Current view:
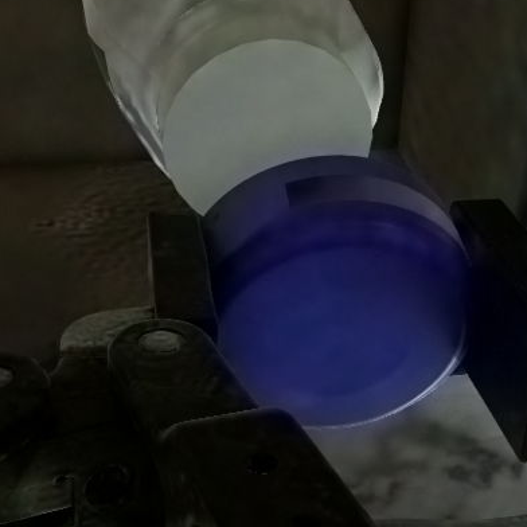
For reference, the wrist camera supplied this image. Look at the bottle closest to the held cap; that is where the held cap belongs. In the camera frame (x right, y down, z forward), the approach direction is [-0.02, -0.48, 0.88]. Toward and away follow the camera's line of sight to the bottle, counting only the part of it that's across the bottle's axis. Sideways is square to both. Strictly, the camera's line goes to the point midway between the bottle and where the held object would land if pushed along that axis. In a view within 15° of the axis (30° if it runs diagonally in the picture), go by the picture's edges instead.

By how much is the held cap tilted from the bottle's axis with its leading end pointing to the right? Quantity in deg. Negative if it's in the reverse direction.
5
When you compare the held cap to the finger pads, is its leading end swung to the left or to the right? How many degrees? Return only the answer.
1° right
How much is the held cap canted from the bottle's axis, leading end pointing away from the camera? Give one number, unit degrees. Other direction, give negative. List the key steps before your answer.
Leading end at (317, 262)
10 mm back along its center line: (328, 306)
If it were straight, that would be at (330, 295)
The difference has a component of 10.5 px further from the camera
At about 6.0 px/mm, that's 10.5 / 6.0 = 1.8 mm
Its tail end leans asin(1.8 / 10) = 10° that way, so its leading end points nearer to the camera
Answer: -10
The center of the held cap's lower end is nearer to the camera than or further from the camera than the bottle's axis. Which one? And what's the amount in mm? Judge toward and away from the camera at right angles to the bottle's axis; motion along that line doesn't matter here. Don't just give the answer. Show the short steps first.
Leading end at (317, 262), bottle at (267, 140)
Gap along the axis ≈ 34.6 mm
Pushed straight on, it lands at (281, 170)
Its miss has a component of 33.1 px further from the camera
Scale that way ≈ 5.22 px/mm
Offset = 33.1 / 5.22 = 6.3 mm
Answer: 6.3 mm further
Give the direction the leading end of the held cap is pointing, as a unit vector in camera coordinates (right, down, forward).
[-0.01, -0.64, 0.77]
